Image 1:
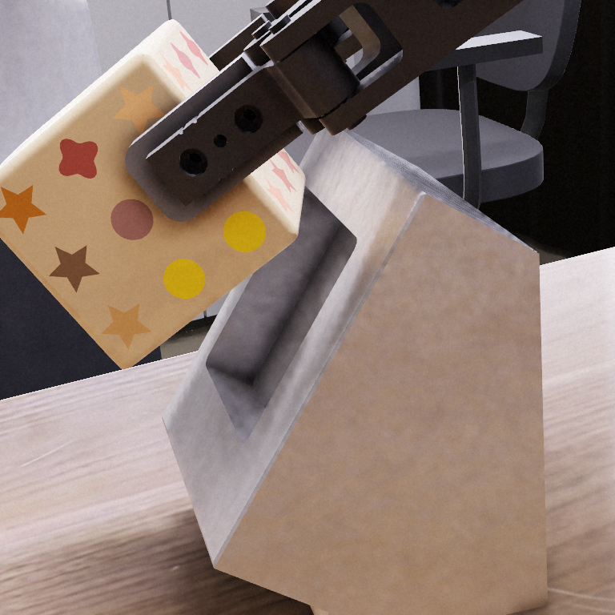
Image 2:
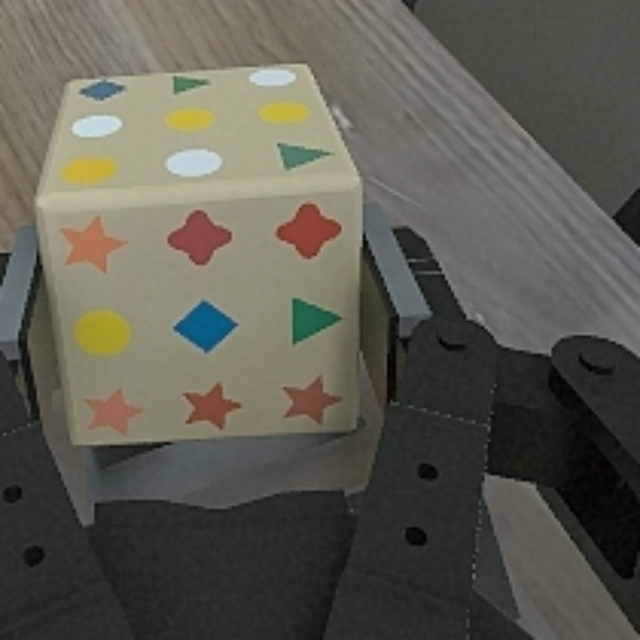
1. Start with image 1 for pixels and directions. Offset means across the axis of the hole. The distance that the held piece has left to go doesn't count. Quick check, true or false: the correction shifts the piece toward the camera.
True
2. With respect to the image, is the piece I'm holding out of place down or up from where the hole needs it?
up
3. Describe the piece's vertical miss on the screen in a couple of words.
Too far up
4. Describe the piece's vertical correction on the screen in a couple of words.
Move it down
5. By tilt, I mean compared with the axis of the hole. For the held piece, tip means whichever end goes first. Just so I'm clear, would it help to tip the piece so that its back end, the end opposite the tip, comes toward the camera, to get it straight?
Yes
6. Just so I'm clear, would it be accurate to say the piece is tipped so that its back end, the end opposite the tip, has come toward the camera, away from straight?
No
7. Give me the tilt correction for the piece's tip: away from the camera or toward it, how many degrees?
Away from the camera, 5°
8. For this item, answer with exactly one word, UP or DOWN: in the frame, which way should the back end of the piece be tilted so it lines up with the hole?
DOWN
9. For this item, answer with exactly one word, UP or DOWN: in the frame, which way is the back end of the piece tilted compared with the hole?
UP
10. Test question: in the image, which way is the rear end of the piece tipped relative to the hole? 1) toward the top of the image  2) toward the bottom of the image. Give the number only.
1
